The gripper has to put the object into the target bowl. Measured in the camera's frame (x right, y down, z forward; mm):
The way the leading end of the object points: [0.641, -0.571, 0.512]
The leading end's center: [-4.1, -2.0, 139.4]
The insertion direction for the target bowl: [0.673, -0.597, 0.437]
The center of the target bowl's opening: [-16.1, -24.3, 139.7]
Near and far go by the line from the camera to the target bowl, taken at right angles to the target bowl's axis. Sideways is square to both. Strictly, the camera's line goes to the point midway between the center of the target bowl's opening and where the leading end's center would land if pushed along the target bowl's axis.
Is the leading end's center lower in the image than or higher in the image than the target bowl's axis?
Lower
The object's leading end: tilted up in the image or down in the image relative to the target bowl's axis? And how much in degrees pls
Down, 1°
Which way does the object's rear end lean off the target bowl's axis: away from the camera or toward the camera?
Toward
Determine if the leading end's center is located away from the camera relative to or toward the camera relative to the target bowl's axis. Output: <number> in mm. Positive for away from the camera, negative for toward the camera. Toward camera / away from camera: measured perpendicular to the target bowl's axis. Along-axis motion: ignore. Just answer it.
-1.0
